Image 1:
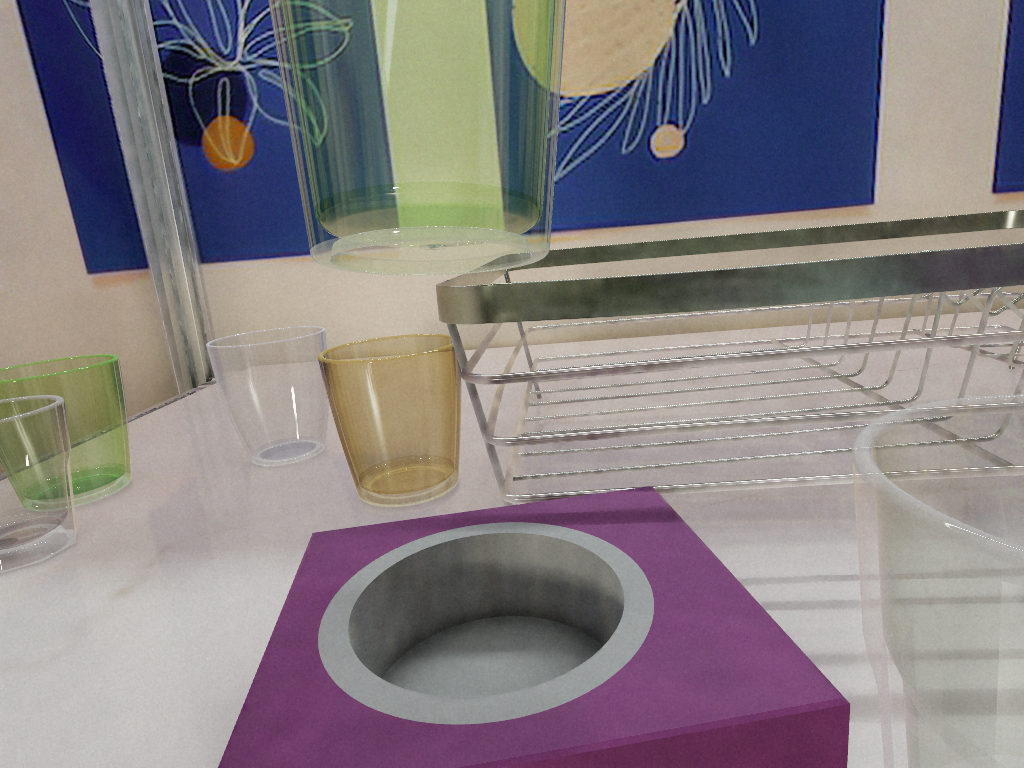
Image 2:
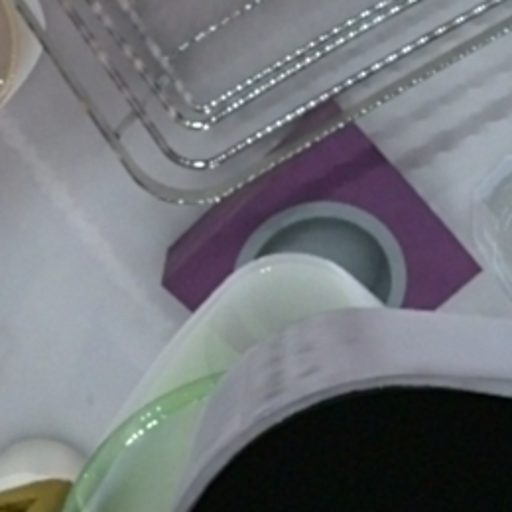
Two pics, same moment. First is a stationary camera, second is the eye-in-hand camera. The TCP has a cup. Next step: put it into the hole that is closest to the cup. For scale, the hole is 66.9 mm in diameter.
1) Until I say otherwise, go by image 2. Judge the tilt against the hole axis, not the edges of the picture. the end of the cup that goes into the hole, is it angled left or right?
right

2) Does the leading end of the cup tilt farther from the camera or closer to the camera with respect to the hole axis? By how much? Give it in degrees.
11° farther

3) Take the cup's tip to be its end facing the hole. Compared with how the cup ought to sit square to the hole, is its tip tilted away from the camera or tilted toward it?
Away from the camera

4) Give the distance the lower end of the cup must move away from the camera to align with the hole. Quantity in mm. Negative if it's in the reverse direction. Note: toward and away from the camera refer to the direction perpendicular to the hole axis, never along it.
22

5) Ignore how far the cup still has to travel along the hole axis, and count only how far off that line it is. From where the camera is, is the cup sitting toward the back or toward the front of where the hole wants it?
front
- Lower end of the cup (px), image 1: (433, 260)
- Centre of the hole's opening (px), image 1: (486, 597)
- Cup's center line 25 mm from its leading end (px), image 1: (428, 162)
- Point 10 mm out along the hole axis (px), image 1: (482, 561)
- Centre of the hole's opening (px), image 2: (320, 285)
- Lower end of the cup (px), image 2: (290, 338)
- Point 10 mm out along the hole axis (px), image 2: (323, 294)
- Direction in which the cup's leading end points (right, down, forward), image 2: [0.00, -0.26, 0.96]
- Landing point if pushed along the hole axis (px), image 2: (274, 251)
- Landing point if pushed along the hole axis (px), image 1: (466, 546)
